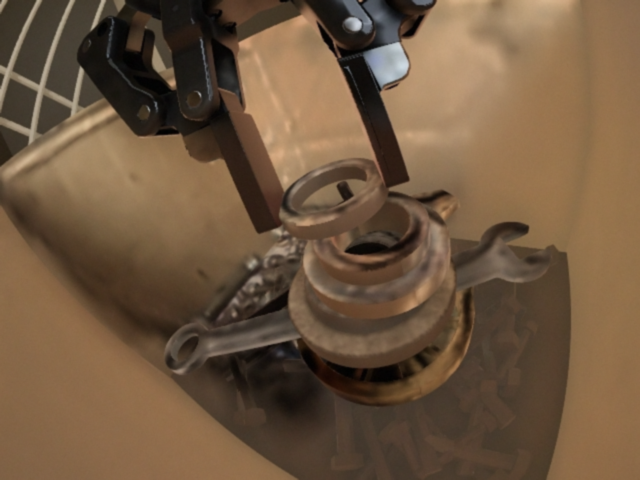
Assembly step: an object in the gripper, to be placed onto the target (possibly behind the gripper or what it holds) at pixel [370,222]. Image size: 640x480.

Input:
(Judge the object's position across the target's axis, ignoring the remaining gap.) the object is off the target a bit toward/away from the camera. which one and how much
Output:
away, 12.6 mm
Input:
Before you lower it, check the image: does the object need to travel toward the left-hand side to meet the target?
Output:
No
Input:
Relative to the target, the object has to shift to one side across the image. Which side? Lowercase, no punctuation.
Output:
right
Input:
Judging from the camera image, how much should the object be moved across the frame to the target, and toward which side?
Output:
8.4 mm toward the right
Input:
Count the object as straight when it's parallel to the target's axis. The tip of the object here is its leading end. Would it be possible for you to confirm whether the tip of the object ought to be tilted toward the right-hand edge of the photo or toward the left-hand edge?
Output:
It ought to be tilted toward the left-hand edge.
